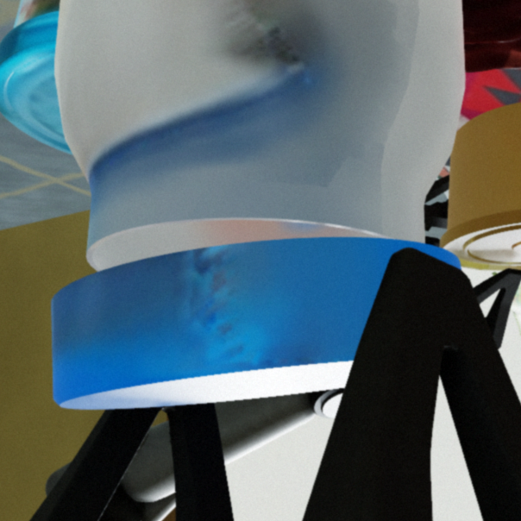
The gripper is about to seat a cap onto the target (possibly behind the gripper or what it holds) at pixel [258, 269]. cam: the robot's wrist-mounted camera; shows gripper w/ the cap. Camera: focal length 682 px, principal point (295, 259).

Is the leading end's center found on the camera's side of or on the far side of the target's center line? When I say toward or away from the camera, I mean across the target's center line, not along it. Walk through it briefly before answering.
Leading end at (260, 294), target at (258, 269)
Gap along the axis ≈ 8.1 mm
Pushed straight on, it lands at (261, 255)
Its miss has a component of 14.5 px towards the camera
Scale that way ≈ 1.2 px/mm
Offset = 14.5 / 1.2 = 12.1 mm
Answer: camera's side
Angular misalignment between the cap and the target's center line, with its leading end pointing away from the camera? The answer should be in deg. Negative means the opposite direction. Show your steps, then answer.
If it were straight, the cap would be seen about 78° from end-on
It's seen about 79° from end-on
Its rear end leans 79 - 78 = 1° away from the camera, so its leading end points towards the camera
Answer: -1
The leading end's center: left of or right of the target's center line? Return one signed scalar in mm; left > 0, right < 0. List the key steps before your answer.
Leading end at (260, 294), target at (258, 269)
Gap along the axis ≈ 8.1 mm
Pushed straight on, it lands at (261, 255)
Its miss has a component of 2.7 px right
Scale that way ≈ 4.78 px/mm
Offset = 2.7 / 4.78 = 0.6 mm
Answer: -0.6
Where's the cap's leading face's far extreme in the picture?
(258, 325)
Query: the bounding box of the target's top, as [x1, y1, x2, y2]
[86, 217, 424, 302]
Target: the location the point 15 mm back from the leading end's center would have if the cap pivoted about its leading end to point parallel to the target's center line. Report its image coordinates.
(258, 371)
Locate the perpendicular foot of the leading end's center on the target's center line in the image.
(257, 306)
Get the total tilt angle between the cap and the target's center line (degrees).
7°
